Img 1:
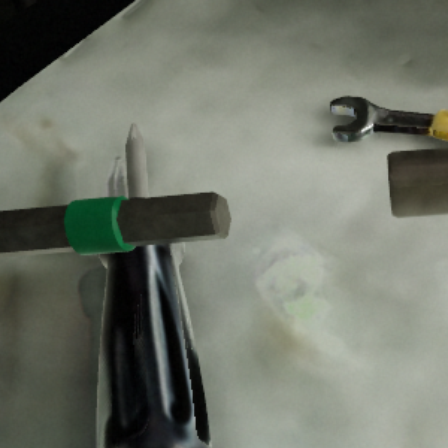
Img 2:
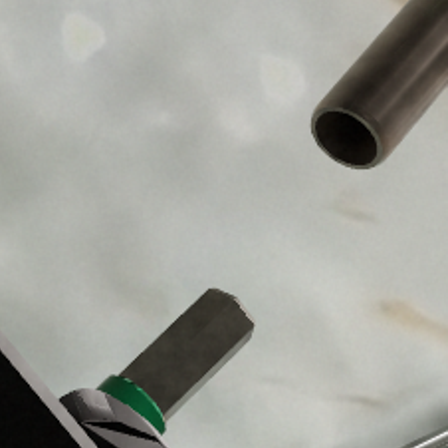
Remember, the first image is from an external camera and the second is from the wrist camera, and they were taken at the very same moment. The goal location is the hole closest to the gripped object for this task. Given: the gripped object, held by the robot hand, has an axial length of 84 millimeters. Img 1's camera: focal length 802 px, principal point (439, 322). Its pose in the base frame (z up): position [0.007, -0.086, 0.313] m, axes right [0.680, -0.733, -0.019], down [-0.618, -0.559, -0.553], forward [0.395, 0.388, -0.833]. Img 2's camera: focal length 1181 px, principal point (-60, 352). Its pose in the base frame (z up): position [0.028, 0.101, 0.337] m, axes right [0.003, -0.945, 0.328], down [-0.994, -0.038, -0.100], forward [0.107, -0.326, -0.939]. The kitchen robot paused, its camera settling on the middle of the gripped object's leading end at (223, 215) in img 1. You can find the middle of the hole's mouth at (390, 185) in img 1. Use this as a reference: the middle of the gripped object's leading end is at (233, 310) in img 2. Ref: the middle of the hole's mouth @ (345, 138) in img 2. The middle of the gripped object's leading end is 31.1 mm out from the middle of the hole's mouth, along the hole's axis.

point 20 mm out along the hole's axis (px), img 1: (283, 193)
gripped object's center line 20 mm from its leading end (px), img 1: (120, 224)
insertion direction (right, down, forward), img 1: [1.00, -0.08, 0.01]
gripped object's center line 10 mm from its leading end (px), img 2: (183, 359)
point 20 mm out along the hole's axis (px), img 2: (264, 233)
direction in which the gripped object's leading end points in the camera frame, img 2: [0.73, -0.66, 0.21]
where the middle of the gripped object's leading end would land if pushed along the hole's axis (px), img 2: (360, 159)
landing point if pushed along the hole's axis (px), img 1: (391, 202)
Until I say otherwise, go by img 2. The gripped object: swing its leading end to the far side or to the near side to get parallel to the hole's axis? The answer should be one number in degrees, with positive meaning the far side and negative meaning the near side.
3.7
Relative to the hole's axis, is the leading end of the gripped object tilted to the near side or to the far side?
near side
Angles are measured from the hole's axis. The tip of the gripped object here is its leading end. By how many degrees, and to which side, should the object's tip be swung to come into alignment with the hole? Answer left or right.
5.3 degrees, left
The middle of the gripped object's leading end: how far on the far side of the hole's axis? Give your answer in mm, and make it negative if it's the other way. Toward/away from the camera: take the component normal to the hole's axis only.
1.7
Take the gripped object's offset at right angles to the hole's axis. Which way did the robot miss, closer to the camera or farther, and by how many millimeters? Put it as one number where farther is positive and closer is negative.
+1.7 mm
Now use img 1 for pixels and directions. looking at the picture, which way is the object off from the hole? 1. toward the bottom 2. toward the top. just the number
1
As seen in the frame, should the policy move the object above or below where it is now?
Above
